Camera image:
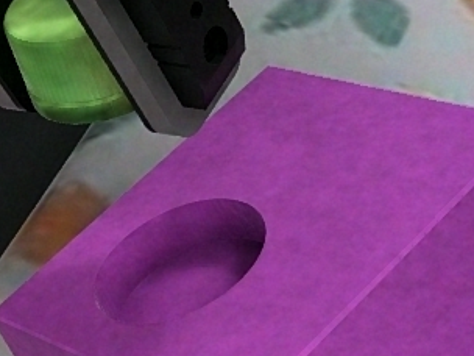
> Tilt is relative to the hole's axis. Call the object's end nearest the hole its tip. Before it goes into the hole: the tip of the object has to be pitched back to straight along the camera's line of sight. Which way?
Toward the lens

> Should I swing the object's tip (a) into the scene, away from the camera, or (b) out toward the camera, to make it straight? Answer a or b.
b

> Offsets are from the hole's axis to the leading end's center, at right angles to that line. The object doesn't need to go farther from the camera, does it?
No, it doesn't.

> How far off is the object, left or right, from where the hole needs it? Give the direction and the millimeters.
5 mm right

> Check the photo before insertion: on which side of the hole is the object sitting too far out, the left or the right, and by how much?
The right, 5 mm

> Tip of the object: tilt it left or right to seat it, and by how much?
Right by 5.2°
